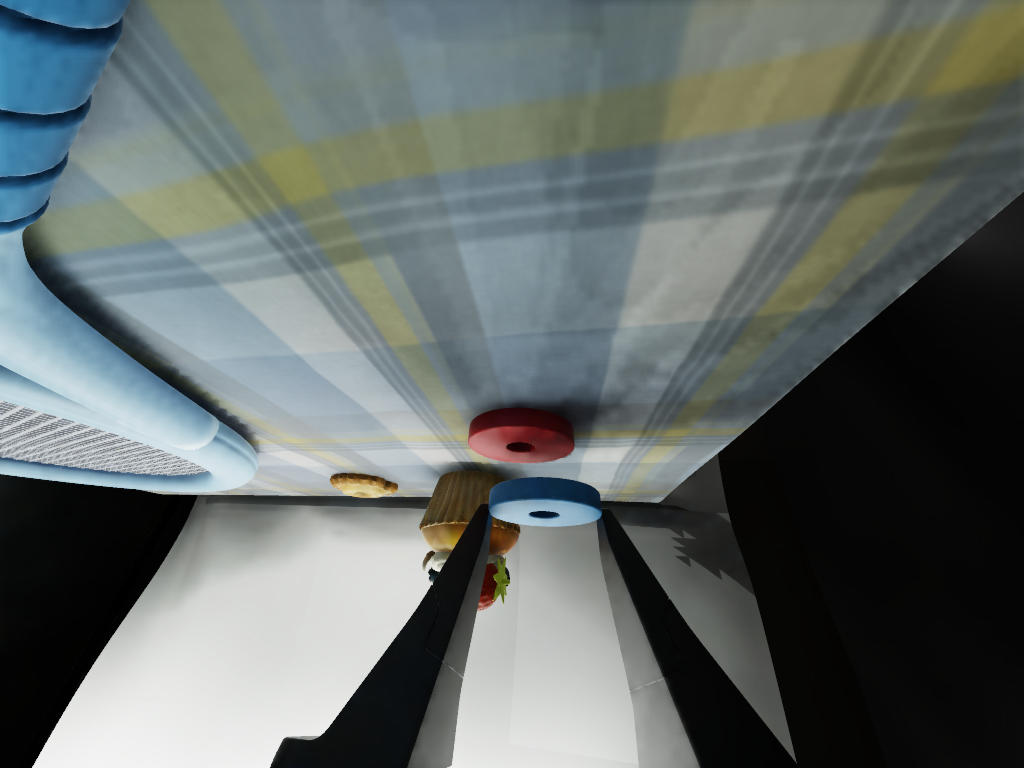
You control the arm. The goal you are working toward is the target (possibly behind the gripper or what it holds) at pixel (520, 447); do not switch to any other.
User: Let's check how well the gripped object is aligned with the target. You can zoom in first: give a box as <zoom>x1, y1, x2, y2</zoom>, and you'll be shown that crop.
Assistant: <zoom>430, 320, 710, 600</zoom>
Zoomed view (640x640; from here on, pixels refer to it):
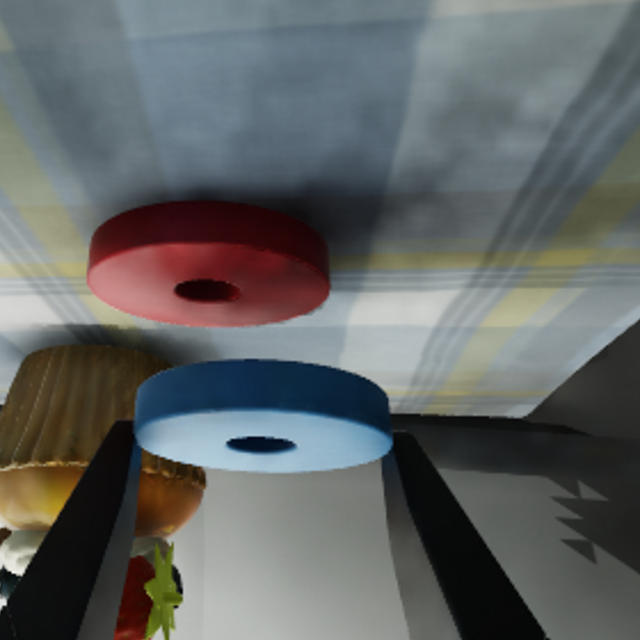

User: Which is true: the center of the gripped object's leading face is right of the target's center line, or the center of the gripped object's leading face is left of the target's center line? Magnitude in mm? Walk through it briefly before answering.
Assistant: Leading end at [260, 399], target at [207, 292]
Gap along the axis ≈ 16.7 mm
Pushed straight on, it lands at [260, 307]
Its miss has a component of 53.2 px right
Scale that way ≈ 5.42 px/mm
Offset = 53.2 / 5.42 = 9.8 mm
=> right, 9.8 mm

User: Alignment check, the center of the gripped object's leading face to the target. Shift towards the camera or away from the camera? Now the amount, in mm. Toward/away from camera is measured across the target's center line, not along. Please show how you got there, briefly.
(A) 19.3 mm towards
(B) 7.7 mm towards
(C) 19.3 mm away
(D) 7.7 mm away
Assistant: Leading end at [260, 399], target at [207, 292]
Gap along the axis ≈ 16.7 mm
Pushed straight on, it lands at [260, 307]
Its miss has a component of 13.7 px away from the camera
Scale that way ≈ 1.78 px/mm
Offset = 13.7 / 1.78 = 7.7 mm
=> B

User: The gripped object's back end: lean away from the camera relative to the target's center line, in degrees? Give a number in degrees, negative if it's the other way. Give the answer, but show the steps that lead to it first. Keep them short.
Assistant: If it were straight, the gripped object would be seen about 78° from end-on
It's seen about 74° from end-on
Its back end leans 78 - 74 = 4° towards the camera, so its leading end points away from the camera
=> -4
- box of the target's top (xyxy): [85, 243, 331, 328]
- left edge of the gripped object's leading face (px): [137, 394]
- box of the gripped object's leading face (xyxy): [137, 357, 388, 430]
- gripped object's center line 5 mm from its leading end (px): [260, 428]
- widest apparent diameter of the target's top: 247 px
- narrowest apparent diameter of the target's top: 84 px
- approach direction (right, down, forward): [0.05, -0.86, 0.51]
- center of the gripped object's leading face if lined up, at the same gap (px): [203, 387]
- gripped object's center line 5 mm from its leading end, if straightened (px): [260, 429]
